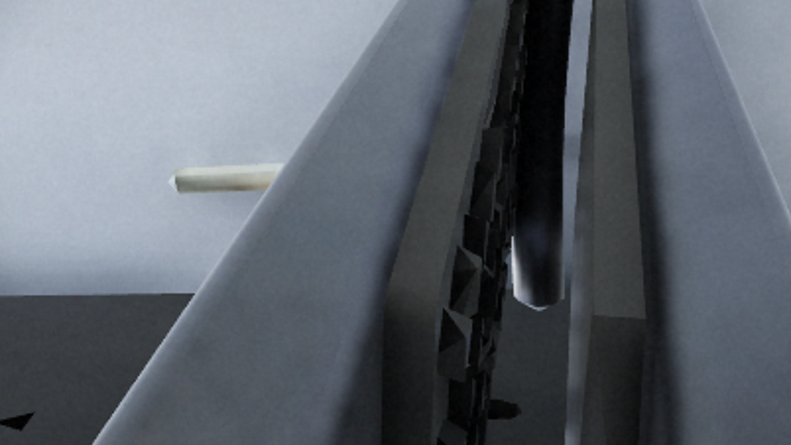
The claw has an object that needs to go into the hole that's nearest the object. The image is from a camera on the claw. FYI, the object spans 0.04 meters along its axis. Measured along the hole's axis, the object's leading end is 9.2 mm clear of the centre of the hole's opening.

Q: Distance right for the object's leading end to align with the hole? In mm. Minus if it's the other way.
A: -4.1
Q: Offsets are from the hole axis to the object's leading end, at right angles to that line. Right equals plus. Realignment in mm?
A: -4.1 mm
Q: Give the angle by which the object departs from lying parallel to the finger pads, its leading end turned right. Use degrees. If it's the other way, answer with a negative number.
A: 1
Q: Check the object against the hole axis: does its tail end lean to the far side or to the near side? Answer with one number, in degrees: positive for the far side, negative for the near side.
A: -10
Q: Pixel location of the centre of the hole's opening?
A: x=488, y=408
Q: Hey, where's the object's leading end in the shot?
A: x=537, y=310
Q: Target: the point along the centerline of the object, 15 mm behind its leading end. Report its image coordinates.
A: x=544, y=154
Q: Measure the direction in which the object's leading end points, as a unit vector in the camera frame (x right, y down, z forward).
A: [-0.05, 0.94, 0.34]
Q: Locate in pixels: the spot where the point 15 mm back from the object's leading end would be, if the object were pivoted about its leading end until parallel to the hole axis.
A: x=541, y=144
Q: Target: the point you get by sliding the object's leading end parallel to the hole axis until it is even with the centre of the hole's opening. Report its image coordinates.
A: x=534, y=408
